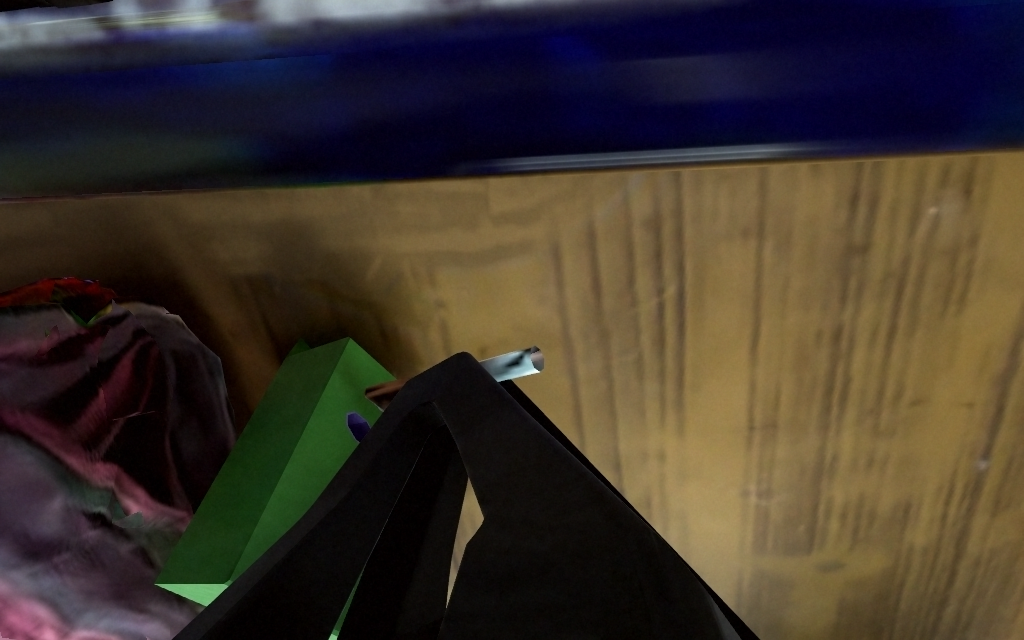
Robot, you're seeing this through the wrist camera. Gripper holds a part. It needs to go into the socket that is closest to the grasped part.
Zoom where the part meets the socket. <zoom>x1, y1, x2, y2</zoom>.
<zoom>300, 320, 440, 460</zoom>
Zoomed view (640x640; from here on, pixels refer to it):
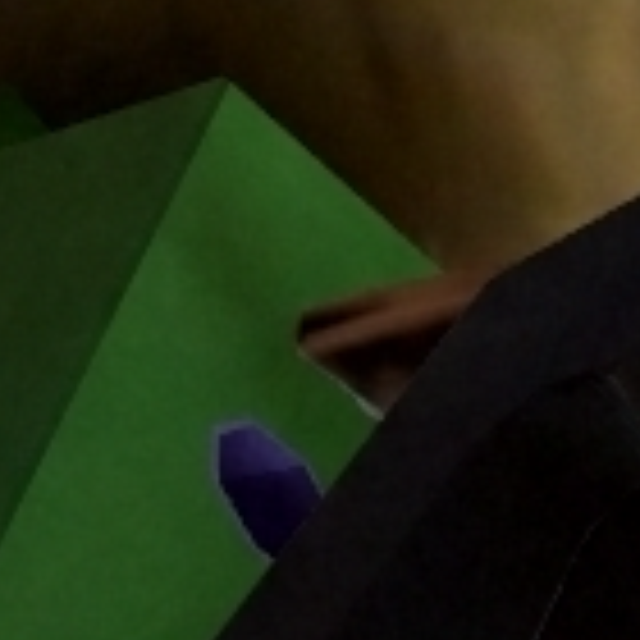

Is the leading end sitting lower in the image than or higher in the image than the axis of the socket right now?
Higher

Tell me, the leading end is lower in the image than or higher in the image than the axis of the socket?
Higher

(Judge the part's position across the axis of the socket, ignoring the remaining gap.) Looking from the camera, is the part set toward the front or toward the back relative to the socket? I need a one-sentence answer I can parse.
It is set toward the back.

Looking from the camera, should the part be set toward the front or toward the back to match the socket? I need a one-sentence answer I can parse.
It should be set toward the front.
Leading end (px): [324, 376]
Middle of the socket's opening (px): [280, 504]
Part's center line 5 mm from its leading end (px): [401, 356]
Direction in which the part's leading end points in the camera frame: [-0.83, 0.25, 0.50]
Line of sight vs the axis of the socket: 42°
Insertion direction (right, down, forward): [-0.82, 0.24, 0.52]
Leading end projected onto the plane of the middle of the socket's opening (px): [299, 382]
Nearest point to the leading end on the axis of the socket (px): [305, 499]
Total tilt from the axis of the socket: 1°
